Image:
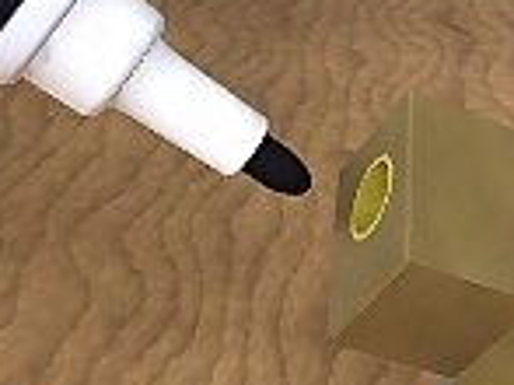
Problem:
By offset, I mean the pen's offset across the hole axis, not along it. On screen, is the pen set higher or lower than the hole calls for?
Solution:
lower
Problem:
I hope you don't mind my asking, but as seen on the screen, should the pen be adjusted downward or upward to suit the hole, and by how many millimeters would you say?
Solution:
Upward, 1.2 mm
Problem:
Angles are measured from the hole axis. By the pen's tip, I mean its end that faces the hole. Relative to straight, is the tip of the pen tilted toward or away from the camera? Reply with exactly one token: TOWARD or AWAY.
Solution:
TOWARD
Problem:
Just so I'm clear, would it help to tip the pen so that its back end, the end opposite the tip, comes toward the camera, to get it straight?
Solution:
Yes
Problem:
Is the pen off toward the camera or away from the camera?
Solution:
toward the camera
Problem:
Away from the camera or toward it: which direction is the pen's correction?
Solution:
Away from the camera.
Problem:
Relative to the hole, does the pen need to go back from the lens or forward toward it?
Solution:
Back from the lens, 2.5 mm.
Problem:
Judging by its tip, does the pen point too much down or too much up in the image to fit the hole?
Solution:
down
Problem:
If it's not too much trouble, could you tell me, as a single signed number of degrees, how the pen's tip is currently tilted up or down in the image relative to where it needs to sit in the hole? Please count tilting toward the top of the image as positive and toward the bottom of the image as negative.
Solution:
-15°
